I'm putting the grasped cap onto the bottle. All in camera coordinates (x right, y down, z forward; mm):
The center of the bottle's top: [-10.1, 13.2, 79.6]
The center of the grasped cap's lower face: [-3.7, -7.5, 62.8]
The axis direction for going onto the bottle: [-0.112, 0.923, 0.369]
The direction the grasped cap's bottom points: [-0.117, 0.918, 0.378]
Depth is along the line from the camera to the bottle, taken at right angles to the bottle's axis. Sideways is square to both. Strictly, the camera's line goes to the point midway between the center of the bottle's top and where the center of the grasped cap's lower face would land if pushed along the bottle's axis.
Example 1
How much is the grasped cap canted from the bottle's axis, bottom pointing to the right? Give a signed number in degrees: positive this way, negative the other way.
0

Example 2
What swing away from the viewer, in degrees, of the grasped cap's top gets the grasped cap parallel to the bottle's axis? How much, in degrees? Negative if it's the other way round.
+1

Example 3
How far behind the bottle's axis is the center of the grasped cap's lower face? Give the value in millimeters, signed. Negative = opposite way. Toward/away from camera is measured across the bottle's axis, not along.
-8.0

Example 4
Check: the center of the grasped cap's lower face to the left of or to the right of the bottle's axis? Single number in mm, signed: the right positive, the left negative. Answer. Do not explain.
+3.0
